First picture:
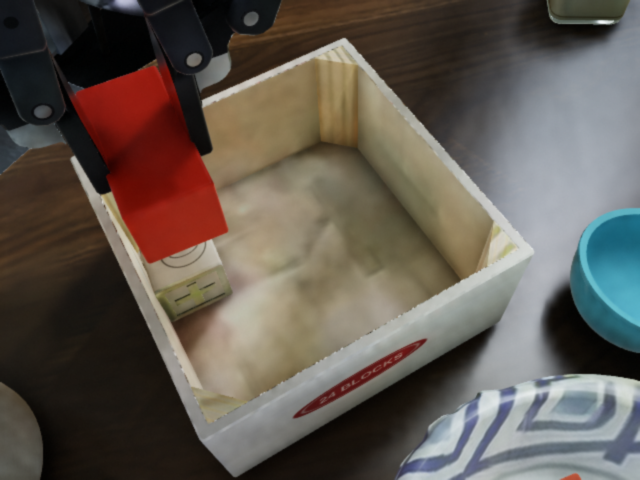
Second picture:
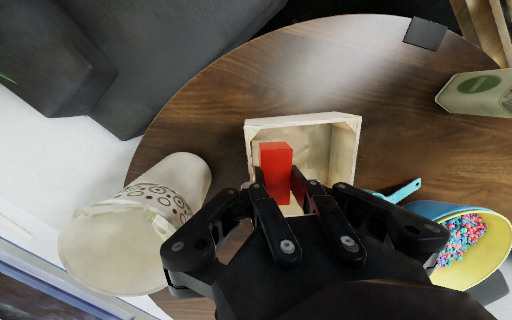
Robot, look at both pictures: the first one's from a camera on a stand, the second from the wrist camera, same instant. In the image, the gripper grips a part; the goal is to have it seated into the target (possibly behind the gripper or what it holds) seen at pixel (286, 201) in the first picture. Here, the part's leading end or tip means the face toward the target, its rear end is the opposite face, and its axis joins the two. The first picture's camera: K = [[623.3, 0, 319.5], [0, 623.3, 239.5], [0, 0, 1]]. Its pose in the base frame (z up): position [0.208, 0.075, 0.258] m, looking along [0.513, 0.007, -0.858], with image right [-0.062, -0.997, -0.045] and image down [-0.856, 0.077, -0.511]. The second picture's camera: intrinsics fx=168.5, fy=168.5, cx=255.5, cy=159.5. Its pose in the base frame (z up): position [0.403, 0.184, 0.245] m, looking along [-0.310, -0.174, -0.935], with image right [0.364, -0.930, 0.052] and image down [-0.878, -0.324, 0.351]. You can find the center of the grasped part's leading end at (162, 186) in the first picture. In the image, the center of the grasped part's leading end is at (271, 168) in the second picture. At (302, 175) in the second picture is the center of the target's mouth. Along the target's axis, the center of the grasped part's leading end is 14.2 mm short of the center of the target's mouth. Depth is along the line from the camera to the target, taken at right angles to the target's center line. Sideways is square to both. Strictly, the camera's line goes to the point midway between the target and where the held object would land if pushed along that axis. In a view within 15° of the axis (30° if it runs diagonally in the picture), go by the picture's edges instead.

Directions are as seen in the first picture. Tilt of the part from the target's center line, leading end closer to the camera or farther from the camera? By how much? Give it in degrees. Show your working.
If it were straight, the part would be seen about 39° from end-on
It's seen about 40° from end-on
Its rear end leans 40 - 39 = 1° farther from the camera, so its leading end points closer to the camera
Answer: 1° closer
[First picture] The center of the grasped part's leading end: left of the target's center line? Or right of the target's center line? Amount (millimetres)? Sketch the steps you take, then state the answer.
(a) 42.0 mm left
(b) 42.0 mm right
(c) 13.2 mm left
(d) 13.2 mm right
Leading end at (162, 186), target at (286, 201)
Gap along the axis ≈ 14.2 mm
Pushed straight in, it lands at (172, 208)
Its miss has a component of 111.0 px left
Scale that way ≈ 2.64 px/mm
Offset = 111.0 / 2.64 = 42.0 mm
Answer: a
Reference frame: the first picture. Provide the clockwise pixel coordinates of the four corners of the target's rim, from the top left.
(82, 159), (341, 45), (518, 249), (207, 425)
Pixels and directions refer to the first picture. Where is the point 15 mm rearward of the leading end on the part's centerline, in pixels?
(151, 160)
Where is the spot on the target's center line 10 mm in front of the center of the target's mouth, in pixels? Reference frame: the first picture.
(284, 186)
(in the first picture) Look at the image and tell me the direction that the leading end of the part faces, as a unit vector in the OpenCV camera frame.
[0.04, 0.53, 0.85]
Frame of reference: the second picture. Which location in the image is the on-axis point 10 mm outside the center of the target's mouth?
(305, 179)
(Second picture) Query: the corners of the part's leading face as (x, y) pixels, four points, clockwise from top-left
(258, 142), (286, 141), (283, 191), (258, 192)
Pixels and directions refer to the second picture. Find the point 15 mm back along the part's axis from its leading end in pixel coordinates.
(274, 173)
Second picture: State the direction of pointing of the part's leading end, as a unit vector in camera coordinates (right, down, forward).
[-0.07, -0.34, 0.94]
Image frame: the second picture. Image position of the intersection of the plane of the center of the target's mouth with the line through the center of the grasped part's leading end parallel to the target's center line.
(270, 163)
